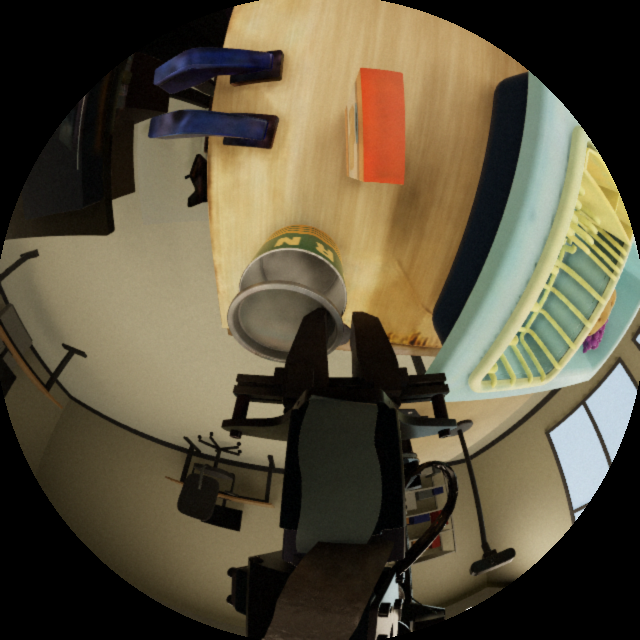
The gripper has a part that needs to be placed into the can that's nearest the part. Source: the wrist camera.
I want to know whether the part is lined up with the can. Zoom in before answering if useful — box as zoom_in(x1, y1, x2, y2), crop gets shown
zoom_in(180, 220, 390, 430)
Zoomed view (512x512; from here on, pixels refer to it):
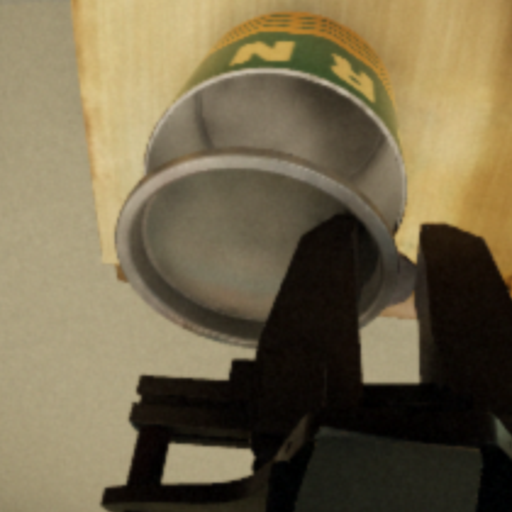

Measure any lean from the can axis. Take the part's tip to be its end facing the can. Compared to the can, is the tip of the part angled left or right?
Left.

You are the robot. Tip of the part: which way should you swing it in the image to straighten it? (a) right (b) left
a

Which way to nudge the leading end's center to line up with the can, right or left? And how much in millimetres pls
Right, 0.6 mm

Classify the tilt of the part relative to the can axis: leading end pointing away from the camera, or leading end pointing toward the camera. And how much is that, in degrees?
Toward, 8°

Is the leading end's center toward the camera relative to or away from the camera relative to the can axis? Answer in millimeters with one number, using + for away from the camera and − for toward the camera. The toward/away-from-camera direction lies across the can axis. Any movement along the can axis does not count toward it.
+10.5

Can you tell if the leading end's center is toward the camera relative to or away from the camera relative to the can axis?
Away
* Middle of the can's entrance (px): [271, 195]
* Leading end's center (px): [257, 244]
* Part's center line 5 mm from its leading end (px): [254, 260]
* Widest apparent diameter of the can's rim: 254 px
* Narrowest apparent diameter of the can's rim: 213 px
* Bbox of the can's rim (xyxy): [149, 72, 401, 290]
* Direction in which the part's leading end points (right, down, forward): [0.03, -0.72, 0.69]
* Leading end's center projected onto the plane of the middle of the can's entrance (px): [261, 228]
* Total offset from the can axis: 10.5 mm
